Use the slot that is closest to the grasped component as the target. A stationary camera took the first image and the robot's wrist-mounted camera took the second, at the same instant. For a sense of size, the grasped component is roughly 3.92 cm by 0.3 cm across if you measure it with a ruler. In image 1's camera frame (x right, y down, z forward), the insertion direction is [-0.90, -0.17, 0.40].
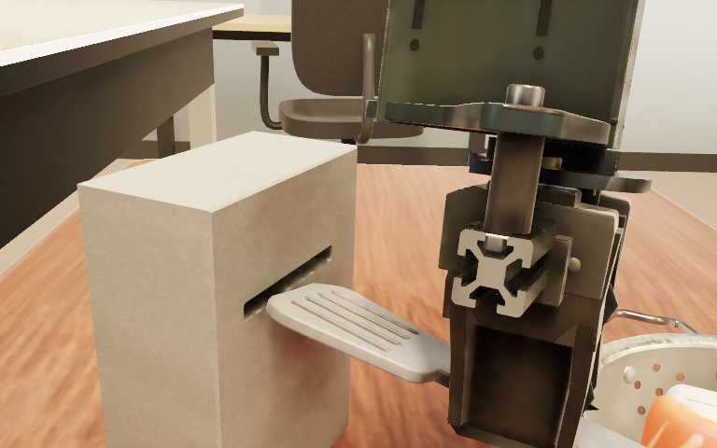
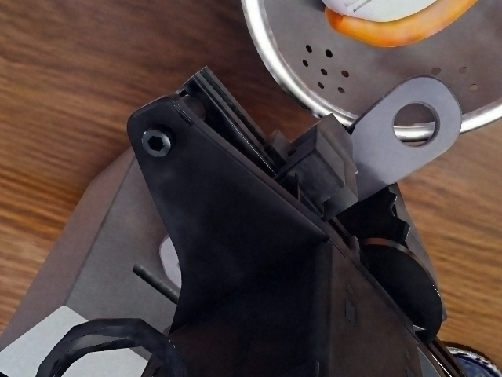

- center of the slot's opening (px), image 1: (292, 279)
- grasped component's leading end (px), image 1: (292, 291)
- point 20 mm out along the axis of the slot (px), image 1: (367, 297)
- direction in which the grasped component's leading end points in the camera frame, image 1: [-0.85, -0.38, 0.35]
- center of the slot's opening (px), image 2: (182, 303)
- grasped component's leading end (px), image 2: (187, 298)
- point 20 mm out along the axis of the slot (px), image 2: (229, 273)
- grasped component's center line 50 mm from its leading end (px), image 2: (311, 201)
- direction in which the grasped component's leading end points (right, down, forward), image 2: [-0.77, 0.62, 0.18]
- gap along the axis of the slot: 0.6 mm
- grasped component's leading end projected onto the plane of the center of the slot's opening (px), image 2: (186, 299)
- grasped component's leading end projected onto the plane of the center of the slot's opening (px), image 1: (290, 291)
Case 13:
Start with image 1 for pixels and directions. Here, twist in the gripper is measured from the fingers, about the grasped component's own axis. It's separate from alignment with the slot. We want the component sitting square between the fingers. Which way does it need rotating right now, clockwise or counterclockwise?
It needs rotating counterclockwise, by 5°.
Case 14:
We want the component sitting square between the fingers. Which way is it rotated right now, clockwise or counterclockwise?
Right now it's rotated clockwise, by 5°.
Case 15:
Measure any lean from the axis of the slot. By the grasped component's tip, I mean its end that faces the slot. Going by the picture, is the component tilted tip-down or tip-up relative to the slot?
tip-up
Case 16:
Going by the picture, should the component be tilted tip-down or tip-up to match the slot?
tip-down
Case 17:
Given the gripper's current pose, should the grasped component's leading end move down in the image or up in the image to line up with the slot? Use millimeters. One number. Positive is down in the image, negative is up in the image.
-2.8
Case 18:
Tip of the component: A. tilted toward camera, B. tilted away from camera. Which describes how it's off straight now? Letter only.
A
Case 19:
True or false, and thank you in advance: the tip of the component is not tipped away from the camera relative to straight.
True
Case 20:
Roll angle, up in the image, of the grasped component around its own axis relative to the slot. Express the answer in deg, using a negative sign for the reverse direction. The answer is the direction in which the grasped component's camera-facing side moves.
+17
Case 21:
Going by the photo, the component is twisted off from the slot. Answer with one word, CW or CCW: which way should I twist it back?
CCW
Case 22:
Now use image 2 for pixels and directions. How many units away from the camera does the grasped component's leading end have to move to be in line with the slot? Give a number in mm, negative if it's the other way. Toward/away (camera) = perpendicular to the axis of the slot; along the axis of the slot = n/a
-2.8
